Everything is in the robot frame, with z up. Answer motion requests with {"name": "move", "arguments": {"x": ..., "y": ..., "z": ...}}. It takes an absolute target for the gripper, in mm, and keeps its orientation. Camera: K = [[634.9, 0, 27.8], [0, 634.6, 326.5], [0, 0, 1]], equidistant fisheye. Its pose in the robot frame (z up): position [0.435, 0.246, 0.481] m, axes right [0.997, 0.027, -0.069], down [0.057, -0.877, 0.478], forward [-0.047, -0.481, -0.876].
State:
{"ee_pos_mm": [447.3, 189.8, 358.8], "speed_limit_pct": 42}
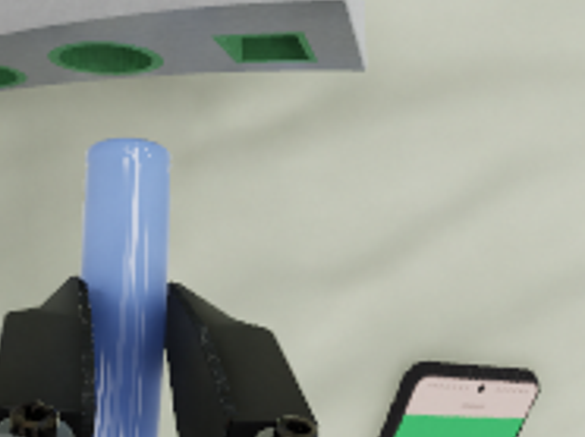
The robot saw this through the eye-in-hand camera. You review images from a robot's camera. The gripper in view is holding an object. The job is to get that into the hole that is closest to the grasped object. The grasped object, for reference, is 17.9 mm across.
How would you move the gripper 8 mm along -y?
{"name": "move", "arguments": {"x": 447.3, "y": 181.8, "z": 358.8}}

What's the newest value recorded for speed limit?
42%
